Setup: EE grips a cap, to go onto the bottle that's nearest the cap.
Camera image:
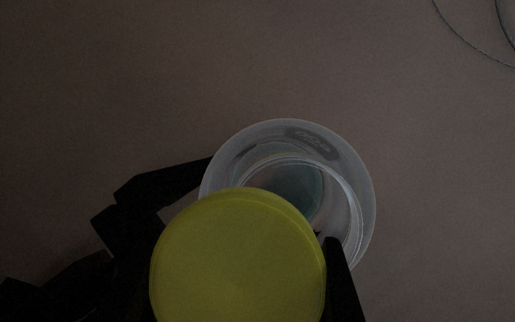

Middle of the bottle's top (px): (295,225)
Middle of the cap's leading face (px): (242,264)
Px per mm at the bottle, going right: 3.7
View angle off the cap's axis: 15 degrees
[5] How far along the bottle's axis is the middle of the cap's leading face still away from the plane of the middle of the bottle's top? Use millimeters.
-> Can't tell exactly from nearly end-on: probably 0 to 7 mm. A look from the side would settle it.
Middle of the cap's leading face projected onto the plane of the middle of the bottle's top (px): (243,261)
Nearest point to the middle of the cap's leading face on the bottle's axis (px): (296,227)
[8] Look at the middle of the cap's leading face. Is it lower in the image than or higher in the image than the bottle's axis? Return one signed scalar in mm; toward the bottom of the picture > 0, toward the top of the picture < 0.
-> +9.8
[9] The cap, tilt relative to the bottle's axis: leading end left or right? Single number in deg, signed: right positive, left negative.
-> +1
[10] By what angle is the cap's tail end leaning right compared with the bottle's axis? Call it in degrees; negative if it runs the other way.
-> -1
